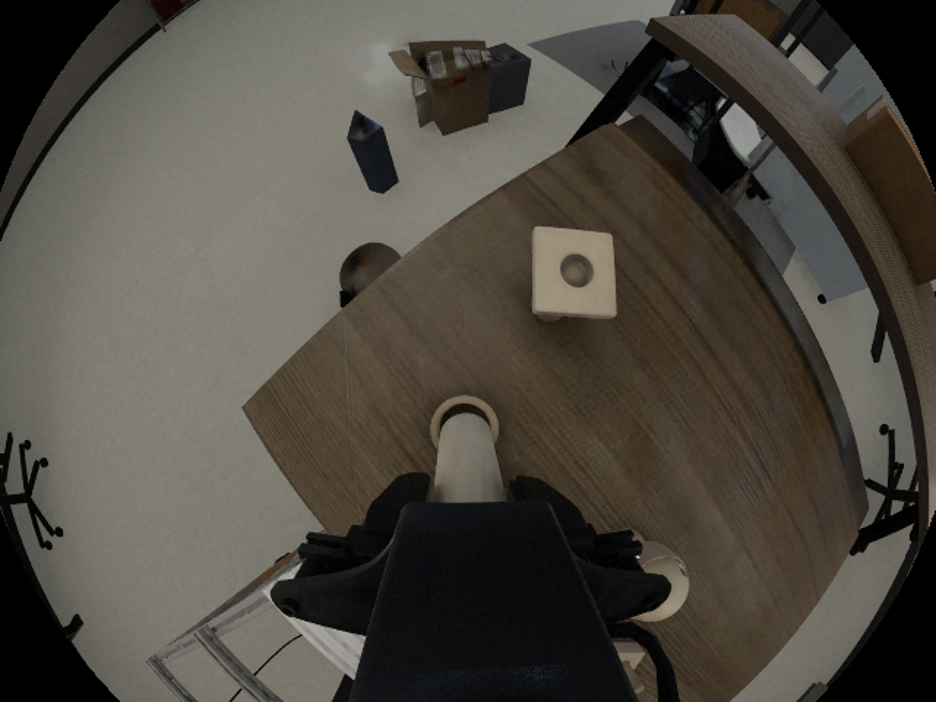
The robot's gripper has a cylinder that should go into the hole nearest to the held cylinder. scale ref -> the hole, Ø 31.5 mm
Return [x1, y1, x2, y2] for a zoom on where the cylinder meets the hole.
[380, 370, 530, 520]
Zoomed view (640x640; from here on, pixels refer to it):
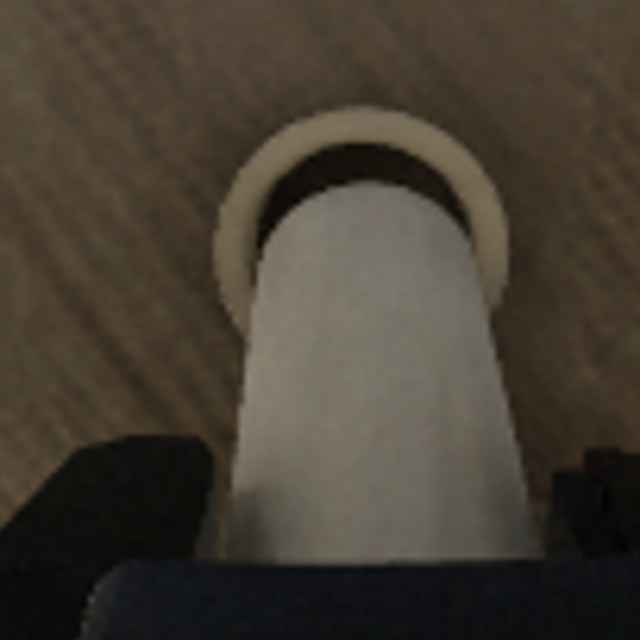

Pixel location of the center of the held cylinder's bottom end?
(367, 283)

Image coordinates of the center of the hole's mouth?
(361, 253)

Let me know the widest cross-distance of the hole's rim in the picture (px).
233 px

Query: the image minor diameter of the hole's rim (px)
226 px

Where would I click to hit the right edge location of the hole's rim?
(478, 253)

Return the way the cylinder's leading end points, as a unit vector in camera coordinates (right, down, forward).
[-0.05, -0.17, 0.98]

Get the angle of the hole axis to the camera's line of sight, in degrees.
5 degrees

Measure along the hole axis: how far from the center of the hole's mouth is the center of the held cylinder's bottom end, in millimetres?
Hard to tell from nearly end-on: roughly 0 to 20 mm. A look from the side would settle it.

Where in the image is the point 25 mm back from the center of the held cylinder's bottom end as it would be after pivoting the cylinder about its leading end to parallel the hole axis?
(366, 305)

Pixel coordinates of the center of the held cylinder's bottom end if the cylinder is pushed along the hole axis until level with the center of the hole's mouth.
(367, 277)

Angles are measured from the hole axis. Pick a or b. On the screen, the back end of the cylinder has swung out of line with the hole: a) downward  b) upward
a

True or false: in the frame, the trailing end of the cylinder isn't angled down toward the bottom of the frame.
False

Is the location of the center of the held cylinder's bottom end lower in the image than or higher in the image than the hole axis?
Lower

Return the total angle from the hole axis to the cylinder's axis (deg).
18 degrees
